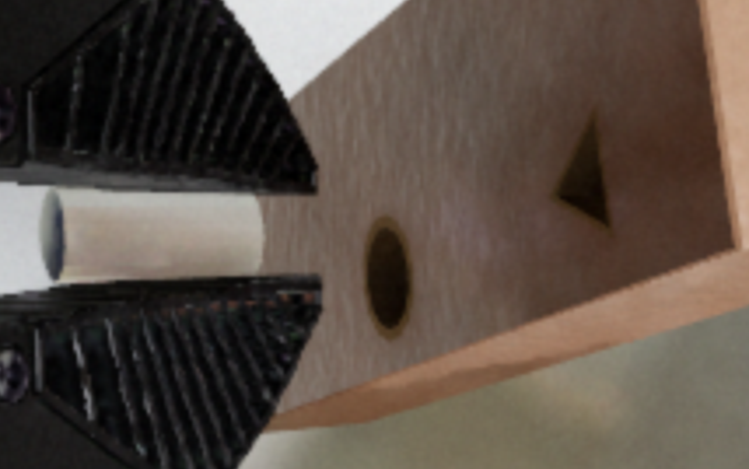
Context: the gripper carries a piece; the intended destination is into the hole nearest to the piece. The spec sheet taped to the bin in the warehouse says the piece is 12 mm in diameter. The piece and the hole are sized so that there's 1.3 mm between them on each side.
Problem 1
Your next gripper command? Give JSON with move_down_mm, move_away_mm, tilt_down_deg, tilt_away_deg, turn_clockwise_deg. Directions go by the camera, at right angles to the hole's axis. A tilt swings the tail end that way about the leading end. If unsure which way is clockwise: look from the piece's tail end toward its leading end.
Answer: {"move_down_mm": 6.6, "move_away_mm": -1.8, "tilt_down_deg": 1, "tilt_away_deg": 1, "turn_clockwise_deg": 0}
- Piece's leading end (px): x=251, y=234
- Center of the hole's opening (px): x=387, y=278
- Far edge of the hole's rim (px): x=367, y=278
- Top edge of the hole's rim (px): x=385, y=226
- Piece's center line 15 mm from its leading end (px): x=134, y=234
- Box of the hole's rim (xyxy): [367, 227, 408, 328]
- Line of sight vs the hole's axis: 67.0°
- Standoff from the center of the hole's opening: 18.3 mm
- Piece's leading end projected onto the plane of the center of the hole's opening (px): x=380, y=232
